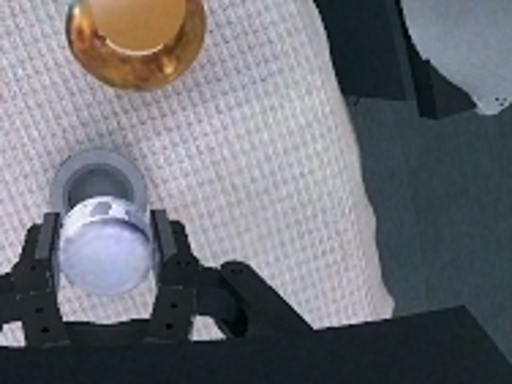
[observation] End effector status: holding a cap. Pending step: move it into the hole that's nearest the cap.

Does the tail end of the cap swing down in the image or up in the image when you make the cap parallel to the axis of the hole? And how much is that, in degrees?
up, 13°
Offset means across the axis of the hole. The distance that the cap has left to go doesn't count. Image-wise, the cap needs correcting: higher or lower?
Lower
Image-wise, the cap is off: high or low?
High
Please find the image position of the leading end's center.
x=106, y=237
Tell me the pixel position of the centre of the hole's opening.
x=98, y=198
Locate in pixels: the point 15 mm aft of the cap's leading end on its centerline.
x=106, y=256
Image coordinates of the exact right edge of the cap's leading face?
x=152, y=237
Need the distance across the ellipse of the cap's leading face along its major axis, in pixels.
91 px
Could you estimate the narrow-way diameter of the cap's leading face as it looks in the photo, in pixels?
78 px
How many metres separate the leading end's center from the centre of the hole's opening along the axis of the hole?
Unclear from nearly end-on: roughly 0.094 to 0.128 m. A side view would help.
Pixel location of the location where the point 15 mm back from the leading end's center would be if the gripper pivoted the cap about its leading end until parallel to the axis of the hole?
x=106, y=248
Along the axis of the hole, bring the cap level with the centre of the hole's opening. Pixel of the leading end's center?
x=108, y=180
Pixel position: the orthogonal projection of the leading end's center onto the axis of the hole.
x=91, y=263
